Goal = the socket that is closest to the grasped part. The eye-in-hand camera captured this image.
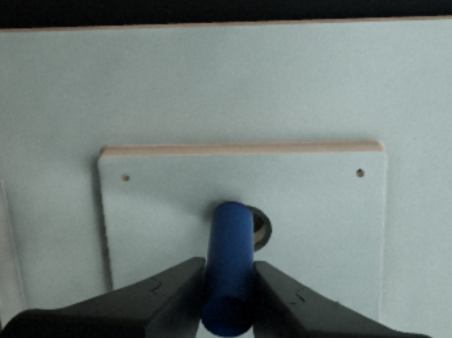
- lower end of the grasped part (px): (232, 218)
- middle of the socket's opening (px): (244, 229)
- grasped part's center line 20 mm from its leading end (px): (230, 252)
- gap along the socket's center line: 5.3 mm
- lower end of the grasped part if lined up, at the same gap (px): (243, 237)
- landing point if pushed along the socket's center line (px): (232, 210)
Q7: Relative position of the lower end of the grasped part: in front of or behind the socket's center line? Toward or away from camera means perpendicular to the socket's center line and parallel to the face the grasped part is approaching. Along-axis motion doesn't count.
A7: in front
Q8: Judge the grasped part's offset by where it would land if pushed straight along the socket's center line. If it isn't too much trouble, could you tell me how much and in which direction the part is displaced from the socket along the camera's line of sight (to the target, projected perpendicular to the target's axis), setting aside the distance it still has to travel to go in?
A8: 8.2 mm toward the camera
